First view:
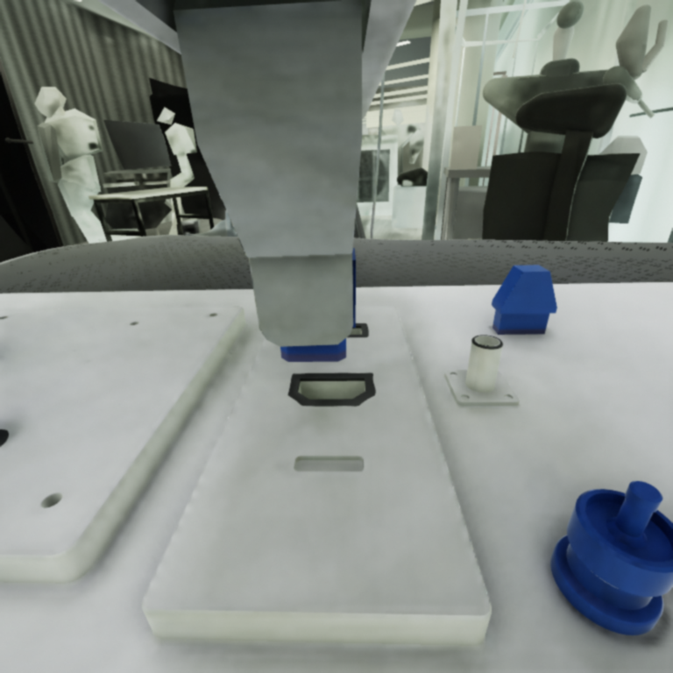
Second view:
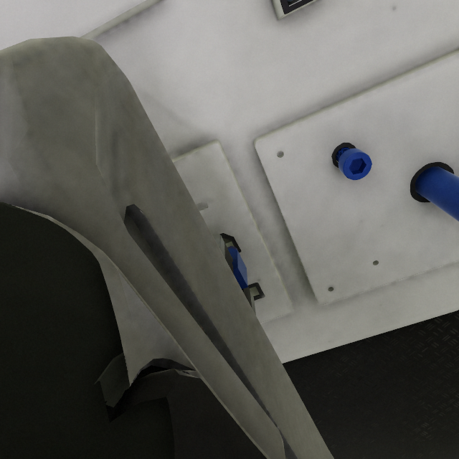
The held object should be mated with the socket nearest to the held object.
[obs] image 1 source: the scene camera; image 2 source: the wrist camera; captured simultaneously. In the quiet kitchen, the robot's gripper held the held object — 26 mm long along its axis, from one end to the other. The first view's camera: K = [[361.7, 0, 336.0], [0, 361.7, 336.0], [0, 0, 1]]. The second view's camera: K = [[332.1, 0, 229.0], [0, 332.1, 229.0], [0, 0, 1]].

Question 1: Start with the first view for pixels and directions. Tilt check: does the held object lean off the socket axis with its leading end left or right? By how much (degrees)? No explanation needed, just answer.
left, 1 degree
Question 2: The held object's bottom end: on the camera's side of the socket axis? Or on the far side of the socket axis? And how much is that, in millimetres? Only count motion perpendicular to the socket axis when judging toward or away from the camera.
far side, 0.3 mm
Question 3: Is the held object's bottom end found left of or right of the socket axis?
left
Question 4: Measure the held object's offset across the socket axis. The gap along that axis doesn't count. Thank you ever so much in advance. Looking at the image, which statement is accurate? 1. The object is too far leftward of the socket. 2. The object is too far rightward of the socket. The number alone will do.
1
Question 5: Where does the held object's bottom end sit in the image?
(314, 354)
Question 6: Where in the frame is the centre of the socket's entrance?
(331, 388)
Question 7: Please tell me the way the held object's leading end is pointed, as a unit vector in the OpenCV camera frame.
[0.02, 0.90, 0.44]
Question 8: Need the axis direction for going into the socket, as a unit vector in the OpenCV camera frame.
[0.03, 0.90, 0.44]
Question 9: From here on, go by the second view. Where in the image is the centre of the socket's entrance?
(217, 248)
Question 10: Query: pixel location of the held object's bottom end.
(223, 255)
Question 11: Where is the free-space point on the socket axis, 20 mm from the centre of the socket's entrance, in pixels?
(216, 268)
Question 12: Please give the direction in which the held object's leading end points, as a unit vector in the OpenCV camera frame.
[0.01, -0.46, 0.89]
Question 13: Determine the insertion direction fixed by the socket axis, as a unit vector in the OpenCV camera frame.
[0.00, -0.46, 0.89]
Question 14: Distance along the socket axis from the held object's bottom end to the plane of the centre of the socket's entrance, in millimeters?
10.6 mm
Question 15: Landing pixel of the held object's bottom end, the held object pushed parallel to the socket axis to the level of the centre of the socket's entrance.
(223, 245)
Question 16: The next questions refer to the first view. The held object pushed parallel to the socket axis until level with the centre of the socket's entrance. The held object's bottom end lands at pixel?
(316, 388)
